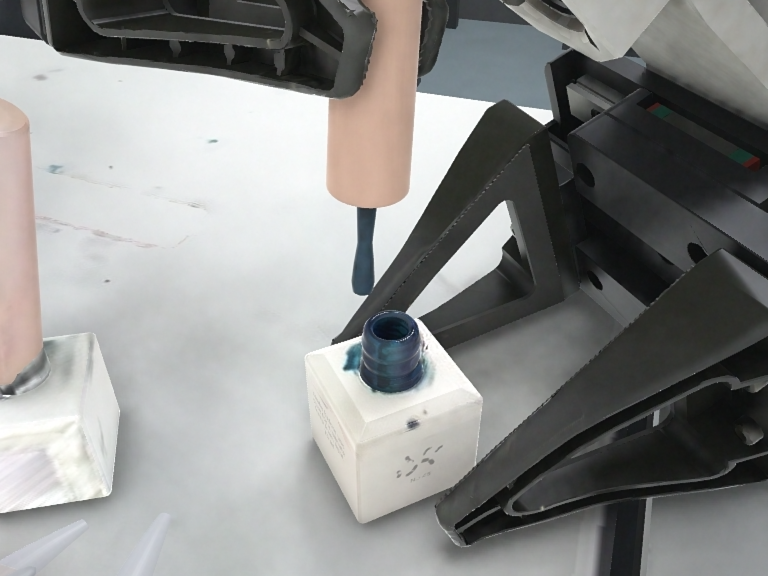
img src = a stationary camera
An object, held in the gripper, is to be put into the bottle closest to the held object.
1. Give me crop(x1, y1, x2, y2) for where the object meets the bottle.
crop(290, 210, 480, 400)
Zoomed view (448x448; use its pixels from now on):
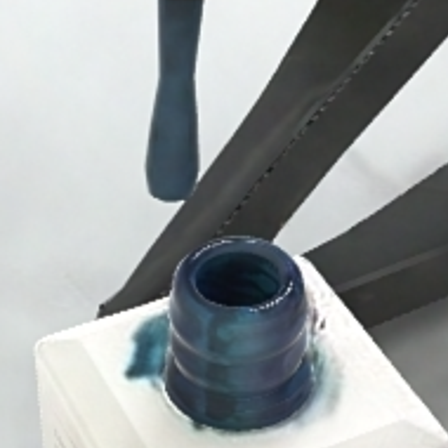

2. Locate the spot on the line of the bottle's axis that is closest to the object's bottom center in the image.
x=238, y=228

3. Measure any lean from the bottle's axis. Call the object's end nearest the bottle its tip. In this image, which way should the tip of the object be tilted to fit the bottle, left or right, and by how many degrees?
Right, 4 degrees

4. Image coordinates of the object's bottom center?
x=170, y=196

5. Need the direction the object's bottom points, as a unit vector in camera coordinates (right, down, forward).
[-0.06, 0.80, 0.60]

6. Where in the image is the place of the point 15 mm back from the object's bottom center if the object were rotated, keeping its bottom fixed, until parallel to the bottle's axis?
x=166, y=53

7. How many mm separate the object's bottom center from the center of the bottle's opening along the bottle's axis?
5.2 mm

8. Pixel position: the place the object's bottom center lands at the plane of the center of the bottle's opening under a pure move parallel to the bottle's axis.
x=171, y=241

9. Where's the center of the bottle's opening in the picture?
x=238, y=274

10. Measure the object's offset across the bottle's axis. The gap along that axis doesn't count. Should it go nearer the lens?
Yes
